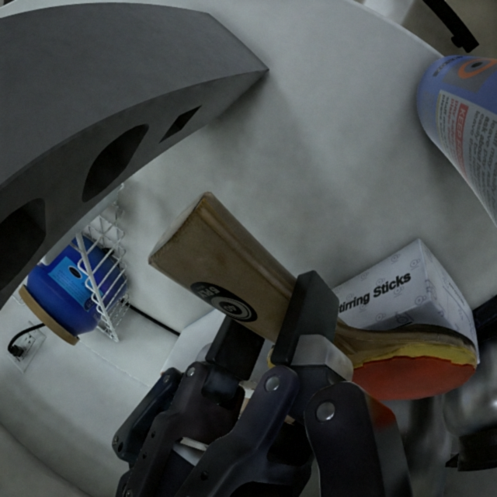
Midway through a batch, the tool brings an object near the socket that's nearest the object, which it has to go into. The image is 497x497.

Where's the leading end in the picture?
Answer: (172, 226)
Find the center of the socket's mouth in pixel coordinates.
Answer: (113, 164)
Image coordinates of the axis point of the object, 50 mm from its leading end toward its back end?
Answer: (271, 306)
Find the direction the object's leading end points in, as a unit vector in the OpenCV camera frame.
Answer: [-0.68, -0.61, -0.39]
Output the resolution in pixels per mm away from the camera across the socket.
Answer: 0.8
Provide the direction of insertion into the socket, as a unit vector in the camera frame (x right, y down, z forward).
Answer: [-0.66, -0.67, -0.35]
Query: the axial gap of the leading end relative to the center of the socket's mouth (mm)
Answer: 29 mm
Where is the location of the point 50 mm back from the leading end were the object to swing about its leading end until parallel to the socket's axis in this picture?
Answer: (269, 314)
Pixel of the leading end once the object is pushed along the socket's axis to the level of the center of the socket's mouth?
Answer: (112, 166)
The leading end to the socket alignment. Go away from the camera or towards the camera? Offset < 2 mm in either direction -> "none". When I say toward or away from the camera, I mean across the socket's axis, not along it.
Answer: none
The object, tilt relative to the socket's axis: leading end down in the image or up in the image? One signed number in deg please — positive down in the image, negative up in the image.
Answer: 3
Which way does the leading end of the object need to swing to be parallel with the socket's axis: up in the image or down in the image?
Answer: Up
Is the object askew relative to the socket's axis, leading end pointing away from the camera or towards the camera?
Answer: Towards
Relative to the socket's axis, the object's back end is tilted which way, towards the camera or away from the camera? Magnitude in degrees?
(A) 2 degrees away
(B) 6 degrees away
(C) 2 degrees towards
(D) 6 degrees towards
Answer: A
